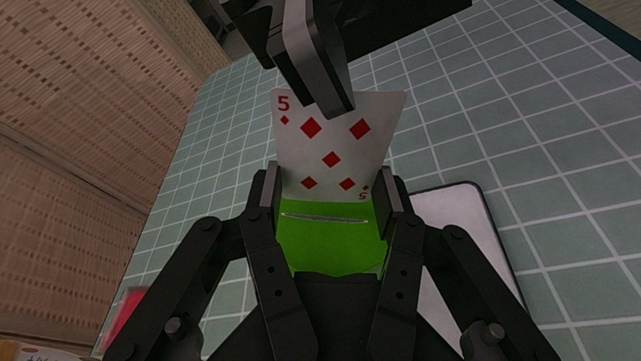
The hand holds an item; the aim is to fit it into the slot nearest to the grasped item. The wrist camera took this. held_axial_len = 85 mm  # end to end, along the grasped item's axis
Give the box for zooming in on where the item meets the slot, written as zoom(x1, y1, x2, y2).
zoom(220, 90, 430, 300)
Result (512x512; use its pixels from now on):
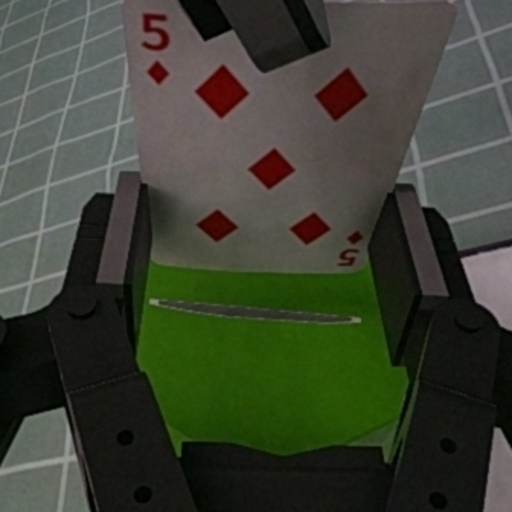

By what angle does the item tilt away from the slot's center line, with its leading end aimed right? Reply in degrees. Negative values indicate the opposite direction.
3

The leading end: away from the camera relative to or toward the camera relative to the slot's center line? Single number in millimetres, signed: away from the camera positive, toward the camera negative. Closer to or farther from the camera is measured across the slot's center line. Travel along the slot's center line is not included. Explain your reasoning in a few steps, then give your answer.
Leading end at [257, 269], slot at [257, 313]
Gap along the axis ≈ 24.4 mm
Pushed straight in, it lands at [243, 329]
Its miss has a component of 18.5 px toward the camera
Scale that way ≈ 2.67 px/mm
Offset = 18.5 / 2.67 = 6.9 mm
Answer: -6.9

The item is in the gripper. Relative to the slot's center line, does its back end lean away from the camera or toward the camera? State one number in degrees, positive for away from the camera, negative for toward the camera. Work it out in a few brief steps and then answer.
If it were straight, the item would be seen about 45° from end-on
It's seen about 31° from end-on
Its back end leans 45 - 31 = 14° toward the camera, so its leading end points away from the camera
Answer: -14

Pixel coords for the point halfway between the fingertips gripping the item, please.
[264, 216]

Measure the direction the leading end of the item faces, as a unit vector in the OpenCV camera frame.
[-0.06, 0.56, 0.82]

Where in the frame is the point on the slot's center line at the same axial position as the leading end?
[271, 254]
